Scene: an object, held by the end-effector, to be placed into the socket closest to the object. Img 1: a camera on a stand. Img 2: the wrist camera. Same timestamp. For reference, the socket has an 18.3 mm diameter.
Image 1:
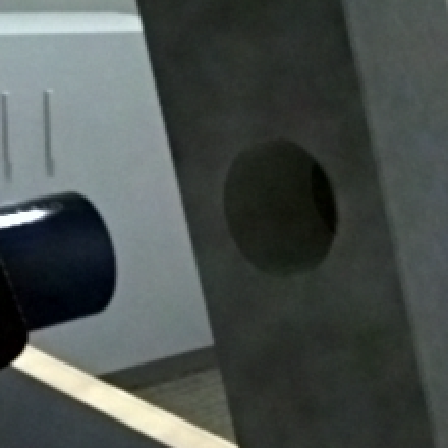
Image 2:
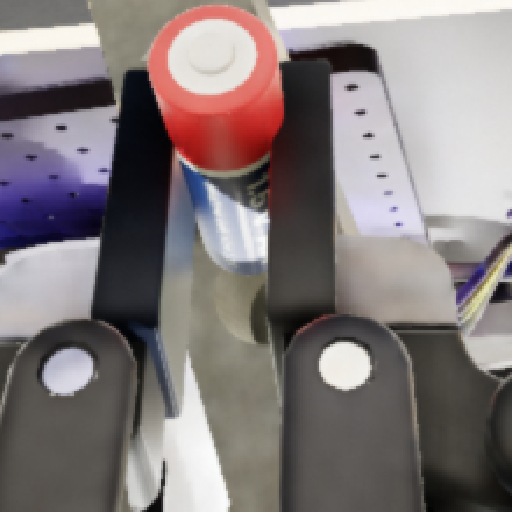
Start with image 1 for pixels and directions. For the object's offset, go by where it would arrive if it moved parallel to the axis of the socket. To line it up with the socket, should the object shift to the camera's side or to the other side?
the camera's side
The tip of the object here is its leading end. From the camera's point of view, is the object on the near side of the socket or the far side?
The far side.
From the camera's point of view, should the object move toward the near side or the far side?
Toward the near side.
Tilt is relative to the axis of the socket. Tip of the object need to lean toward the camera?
No
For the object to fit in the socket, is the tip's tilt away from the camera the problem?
No
